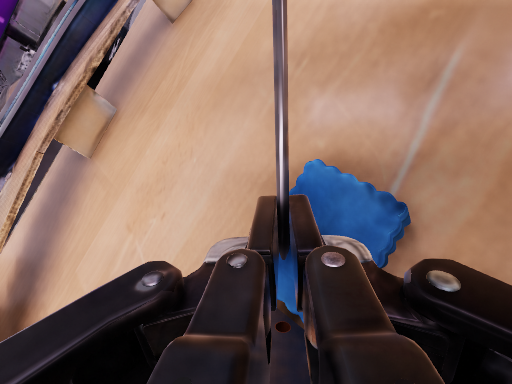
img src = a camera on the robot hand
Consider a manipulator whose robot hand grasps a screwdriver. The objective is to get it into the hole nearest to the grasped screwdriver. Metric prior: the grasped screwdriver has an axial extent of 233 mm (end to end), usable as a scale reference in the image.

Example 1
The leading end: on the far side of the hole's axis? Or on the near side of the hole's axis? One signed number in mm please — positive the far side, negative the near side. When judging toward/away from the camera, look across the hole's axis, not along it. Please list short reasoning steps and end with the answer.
Leading end at (283, 258), hole at (282, 326)
Gap along the axis ≈ 31.8 mm
Pushed straight in, it lands at (282, 330)
Its miss has a component of 3.5 px to the near side
Scale that way ≈ 1.75 px/mm
Offset = 3.5 / 1.75 = 2.0 mm
=> -2.0

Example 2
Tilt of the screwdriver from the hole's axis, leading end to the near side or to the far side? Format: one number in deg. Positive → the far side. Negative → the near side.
5

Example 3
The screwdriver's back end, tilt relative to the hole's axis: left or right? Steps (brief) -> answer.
Leading end at (283, 258)
50 mm back along its center line: (278, 126)
If it were straight, that would be at (286, 127)
The difference has a component of 7.5 px left
At about 2.91 px/mm, that's 7.5 / 2.91 = 2.6 mm
Its back end leans asin(2.6 / 50) = 3° that way, so its leading end points right
=> left
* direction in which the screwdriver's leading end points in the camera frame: [0.06, 0.96, 0.26]
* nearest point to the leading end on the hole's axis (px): (284, 256)
